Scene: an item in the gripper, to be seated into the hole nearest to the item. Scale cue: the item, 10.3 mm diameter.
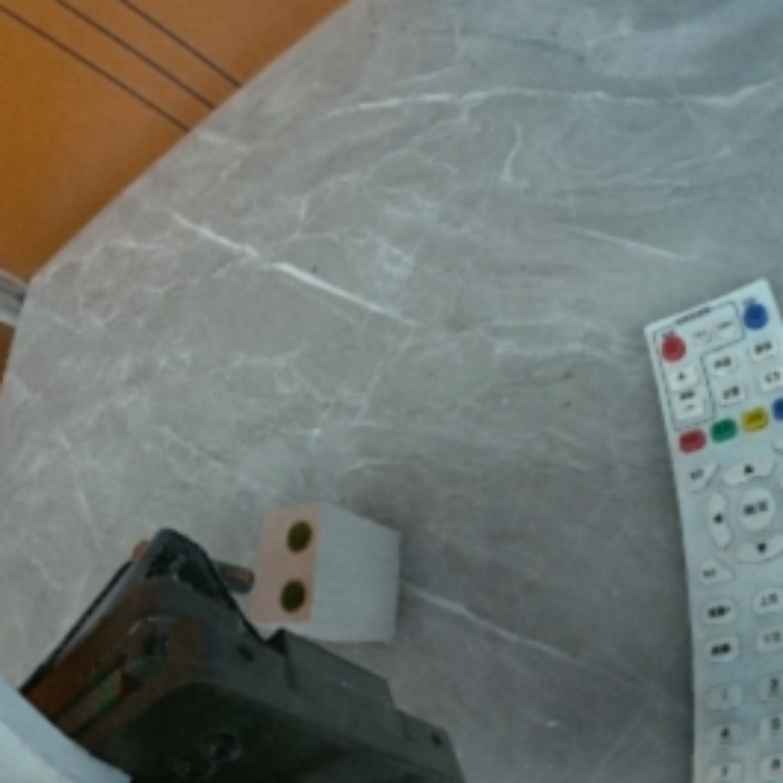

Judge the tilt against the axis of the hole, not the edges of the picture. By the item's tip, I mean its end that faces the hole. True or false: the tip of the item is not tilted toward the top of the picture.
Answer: False

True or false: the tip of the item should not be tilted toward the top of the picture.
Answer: True

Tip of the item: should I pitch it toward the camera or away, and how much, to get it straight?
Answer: Toward, 4.0°

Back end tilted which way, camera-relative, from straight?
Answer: Toward the camera.

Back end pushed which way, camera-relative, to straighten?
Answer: Away from the camera.
